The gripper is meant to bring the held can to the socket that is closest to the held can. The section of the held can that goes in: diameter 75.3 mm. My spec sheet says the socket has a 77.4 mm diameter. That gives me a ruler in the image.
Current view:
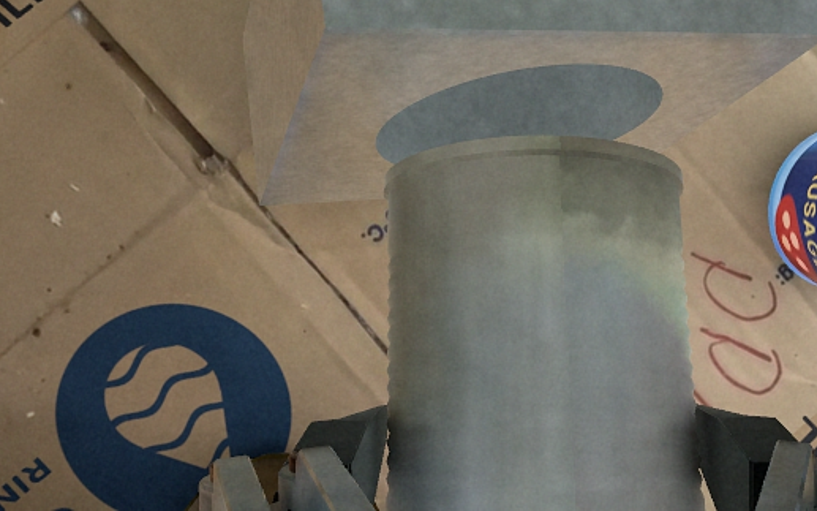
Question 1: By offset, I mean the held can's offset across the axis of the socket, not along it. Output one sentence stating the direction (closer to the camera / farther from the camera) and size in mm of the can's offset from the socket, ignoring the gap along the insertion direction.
The can is 7.1 mm closer to the camera.
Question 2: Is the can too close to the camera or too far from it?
Too close
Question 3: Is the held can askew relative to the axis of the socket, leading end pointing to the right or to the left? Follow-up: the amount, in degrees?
right, 9.2 degrees
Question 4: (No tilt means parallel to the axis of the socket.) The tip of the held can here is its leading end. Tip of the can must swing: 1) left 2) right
1
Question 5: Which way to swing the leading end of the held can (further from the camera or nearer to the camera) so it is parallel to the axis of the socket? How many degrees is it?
nearer, 1.2 degrees
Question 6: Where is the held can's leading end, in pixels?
(531, 184)
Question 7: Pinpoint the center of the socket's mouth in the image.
(519, 126)
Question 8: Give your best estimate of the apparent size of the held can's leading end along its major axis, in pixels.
297 px
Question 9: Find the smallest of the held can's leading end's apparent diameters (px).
85 px
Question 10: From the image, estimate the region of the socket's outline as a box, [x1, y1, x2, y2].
[375, 63, 662, 173]
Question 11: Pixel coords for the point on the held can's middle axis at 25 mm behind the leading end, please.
(533, 280)
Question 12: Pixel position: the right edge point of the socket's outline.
(662, 98)
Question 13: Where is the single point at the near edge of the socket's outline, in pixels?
(508, 69)
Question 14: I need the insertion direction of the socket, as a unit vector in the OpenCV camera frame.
[-0.16, -0.95, 0.27]
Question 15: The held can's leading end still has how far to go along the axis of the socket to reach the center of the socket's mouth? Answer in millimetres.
18.7 mm
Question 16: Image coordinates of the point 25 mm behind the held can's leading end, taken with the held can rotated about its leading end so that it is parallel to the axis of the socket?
(549, 279)
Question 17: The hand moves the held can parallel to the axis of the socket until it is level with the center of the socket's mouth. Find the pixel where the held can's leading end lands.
(519, 116)
